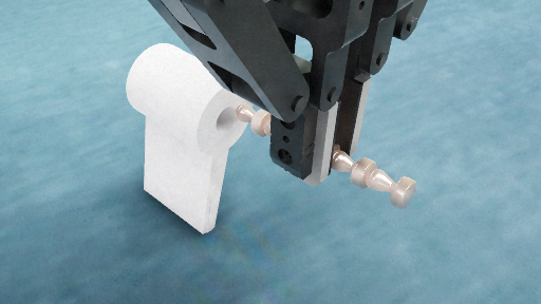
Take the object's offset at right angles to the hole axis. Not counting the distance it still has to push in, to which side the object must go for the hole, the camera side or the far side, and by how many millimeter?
To the camera side, 3 mm.
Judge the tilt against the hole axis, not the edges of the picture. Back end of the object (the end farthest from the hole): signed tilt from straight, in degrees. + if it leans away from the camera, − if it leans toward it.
-3°
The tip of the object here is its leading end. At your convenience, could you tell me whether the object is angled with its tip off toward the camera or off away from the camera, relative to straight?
Away
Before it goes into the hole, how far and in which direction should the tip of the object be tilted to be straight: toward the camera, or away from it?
3° toward the camera
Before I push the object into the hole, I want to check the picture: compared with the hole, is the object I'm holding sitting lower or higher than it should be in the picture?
higher
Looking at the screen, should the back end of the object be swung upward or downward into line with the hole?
downward
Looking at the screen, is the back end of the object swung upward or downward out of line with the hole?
upward
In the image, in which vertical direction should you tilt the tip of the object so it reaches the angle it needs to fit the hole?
Up
